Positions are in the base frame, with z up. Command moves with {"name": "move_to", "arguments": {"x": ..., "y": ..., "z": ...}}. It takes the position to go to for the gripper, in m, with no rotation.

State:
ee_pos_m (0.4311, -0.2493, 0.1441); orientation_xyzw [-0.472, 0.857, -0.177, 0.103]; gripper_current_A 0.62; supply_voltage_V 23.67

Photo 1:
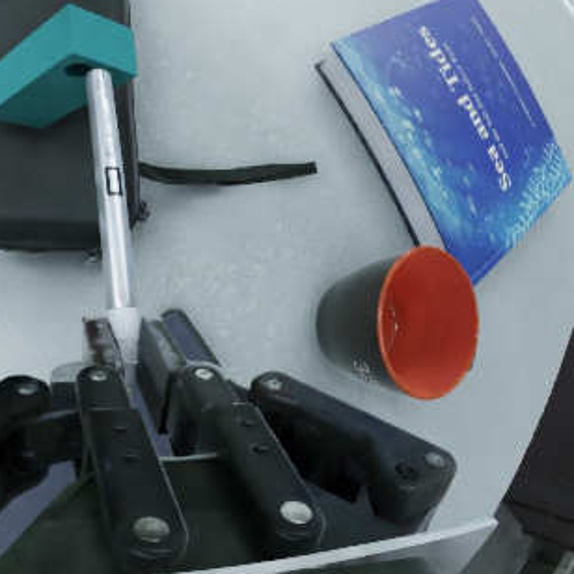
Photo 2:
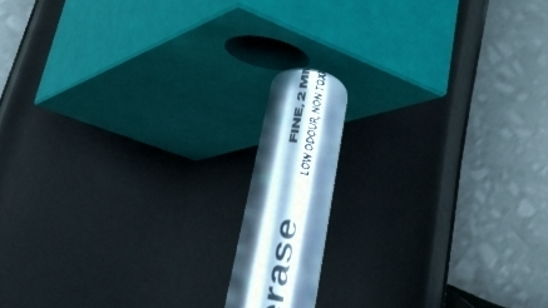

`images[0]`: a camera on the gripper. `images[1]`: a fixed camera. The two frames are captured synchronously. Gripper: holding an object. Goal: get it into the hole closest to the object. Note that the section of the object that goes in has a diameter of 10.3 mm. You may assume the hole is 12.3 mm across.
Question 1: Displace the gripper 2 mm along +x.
{"name": "move_to", "arguments": {"x": 0.4331, "y": -0.2493, "z": 0.1441}}
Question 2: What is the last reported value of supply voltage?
23.67 V
